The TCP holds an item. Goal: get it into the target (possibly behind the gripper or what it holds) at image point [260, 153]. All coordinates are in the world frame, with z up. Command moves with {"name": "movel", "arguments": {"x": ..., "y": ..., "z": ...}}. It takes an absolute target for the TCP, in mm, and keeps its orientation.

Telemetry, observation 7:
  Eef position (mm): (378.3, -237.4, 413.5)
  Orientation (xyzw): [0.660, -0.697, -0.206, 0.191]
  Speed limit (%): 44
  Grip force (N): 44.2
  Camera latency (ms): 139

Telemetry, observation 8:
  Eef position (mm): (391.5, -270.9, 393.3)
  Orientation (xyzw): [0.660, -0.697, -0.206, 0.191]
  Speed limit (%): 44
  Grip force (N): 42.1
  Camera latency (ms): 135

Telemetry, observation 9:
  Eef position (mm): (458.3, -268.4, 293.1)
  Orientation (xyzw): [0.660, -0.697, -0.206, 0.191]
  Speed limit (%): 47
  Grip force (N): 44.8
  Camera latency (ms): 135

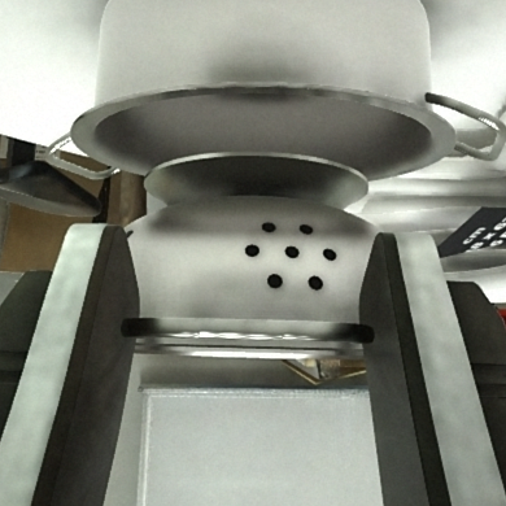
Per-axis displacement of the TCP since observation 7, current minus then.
(80.0, -31.0, -120.4)
